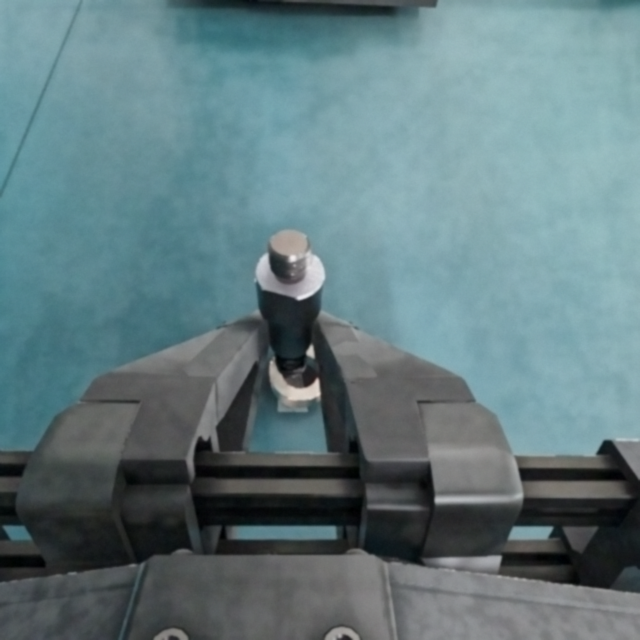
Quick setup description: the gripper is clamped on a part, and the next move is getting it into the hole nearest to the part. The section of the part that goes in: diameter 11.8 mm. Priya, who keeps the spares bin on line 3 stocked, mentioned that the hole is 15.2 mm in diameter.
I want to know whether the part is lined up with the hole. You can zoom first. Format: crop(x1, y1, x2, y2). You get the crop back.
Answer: crop(210, 270, 350, 410)
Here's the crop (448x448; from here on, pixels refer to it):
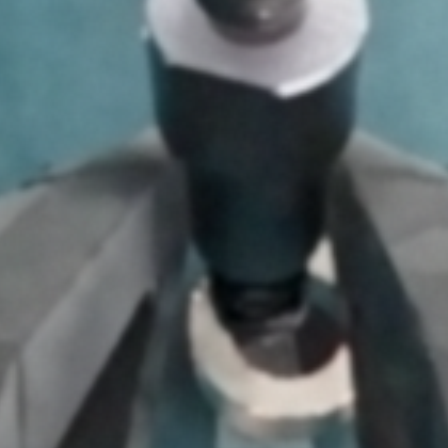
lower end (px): (259, 307)
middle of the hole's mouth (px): (288, 322)
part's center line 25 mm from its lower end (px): (258, 193)
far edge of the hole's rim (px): (288, 267)
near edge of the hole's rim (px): (288, 380)
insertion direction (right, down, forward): [-0.05, 0.48, 0.88]
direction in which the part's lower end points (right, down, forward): [-0.05, 0.57, 0.82]
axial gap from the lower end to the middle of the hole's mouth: 10.4 mm
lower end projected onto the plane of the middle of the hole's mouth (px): (260, 339)

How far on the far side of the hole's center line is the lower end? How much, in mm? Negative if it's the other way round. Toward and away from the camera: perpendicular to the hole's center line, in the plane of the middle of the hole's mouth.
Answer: -2.2

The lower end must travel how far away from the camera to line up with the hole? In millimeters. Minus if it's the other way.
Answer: 2.2

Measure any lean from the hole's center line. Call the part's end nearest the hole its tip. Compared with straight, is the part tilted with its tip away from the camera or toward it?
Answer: It's tilted with its tip toward the camera.
